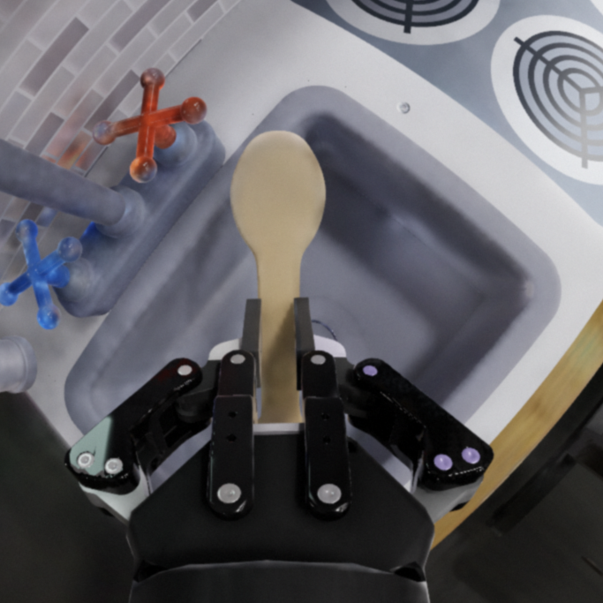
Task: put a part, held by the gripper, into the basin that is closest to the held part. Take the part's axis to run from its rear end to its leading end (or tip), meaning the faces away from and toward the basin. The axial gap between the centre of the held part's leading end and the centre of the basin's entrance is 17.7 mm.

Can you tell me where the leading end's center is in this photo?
[284, 302]

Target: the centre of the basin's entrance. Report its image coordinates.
[284, 352]

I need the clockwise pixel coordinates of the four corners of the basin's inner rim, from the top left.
[313, 98], [544, 288], [259, 580], [74, 396]

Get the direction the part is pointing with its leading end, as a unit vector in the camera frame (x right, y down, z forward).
[-0.02, -0.12, 0.99]

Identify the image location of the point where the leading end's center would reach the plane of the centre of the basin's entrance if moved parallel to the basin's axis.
[291, 303]

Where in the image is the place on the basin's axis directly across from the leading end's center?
[277, 356]

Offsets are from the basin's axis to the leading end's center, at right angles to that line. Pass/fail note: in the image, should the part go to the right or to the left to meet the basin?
To the left

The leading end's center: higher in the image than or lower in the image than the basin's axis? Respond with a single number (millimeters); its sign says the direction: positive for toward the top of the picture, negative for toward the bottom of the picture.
25.1

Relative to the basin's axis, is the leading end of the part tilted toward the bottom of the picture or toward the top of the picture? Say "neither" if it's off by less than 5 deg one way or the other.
Up

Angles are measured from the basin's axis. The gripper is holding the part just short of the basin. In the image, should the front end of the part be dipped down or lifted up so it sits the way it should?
down

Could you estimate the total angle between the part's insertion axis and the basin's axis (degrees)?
14
